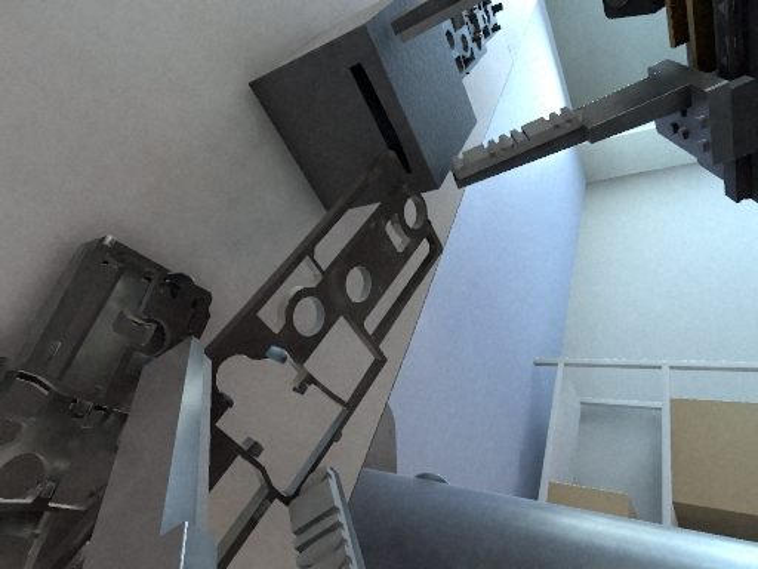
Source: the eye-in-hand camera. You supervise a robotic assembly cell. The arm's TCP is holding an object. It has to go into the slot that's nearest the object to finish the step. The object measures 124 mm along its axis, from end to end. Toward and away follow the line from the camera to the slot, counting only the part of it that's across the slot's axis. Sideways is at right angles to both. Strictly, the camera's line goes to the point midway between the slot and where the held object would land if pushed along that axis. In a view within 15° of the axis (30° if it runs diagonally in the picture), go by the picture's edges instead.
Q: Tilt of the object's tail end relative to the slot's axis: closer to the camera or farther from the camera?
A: farther
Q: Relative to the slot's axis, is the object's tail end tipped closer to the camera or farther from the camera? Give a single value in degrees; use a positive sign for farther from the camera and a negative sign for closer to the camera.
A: 11
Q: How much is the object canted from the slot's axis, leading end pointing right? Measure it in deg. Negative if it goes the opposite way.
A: 4
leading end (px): (419, 198)
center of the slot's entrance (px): (383, 122)
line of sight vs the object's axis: 51°
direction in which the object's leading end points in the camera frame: [0.52, -0.71, 0.47]
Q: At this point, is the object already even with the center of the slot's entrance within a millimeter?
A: no
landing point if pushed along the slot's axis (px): (439, 164)
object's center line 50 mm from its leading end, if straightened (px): (350, 312)
